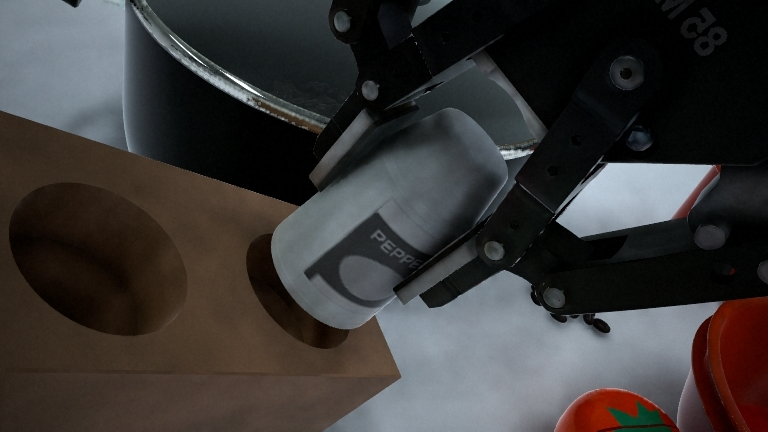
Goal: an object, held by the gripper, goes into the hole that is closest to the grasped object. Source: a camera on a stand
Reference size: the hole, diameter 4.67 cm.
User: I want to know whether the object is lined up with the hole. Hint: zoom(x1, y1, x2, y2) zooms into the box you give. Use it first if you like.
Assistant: zoom(170, 0, 580, 410)
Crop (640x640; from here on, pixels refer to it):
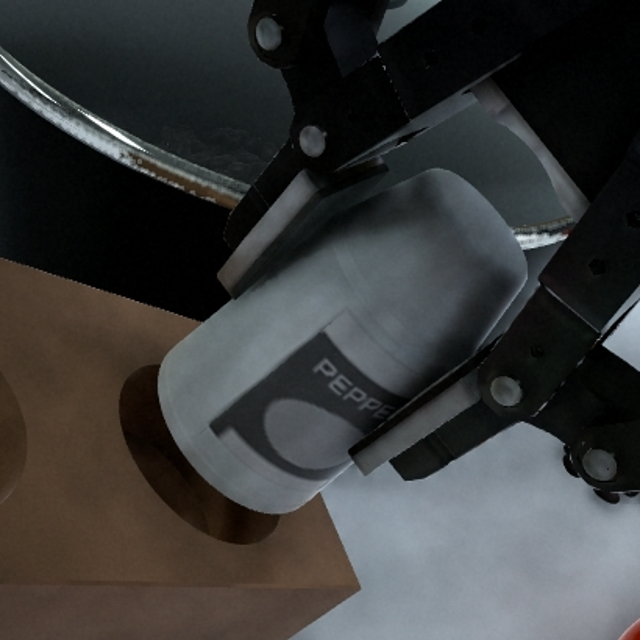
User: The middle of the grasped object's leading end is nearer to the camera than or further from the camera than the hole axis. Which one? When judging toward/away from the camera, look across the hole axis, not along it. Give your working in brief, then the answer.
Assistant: Leading end at (240, 424), hole at (205, 450)
Gap along the axis ≈ 9.6 mm
Pushed straight in, it lands at (211, 448)
Its miss has a component of 6.3 px further from the camera
Scale that way ≈ 2.46 px/mm
Offset = 6.3 / 2.46 = 2.6 mm
Answer: Further
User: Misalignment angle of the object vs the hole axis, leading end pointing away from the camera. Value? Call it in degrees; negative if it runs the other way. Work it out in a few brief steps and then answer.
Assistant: If it were straight, the object would be seen about 60° from end-on
It's seen about 55° from end-on
Its rear end leans 60 - 55 = 5° nearer to the camera, so its leading end points further from the camera
Answer: 5
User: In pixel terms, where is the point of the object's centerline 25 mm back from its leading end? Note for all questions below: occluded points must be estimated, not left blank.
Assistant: (317, 360)
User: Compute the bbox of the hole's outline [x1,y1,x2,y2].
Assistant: [118, 364, 281, 544]
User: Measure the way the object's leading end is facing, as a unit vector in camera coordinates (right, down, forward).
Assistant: [-0.68, 0.57, 0.46]
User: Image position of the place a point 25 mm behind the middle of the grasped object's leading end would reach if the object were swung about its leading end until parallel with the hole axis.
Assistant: (320, 357)
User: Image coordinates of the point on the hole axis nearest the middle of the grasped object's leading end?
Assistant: (234, 426)
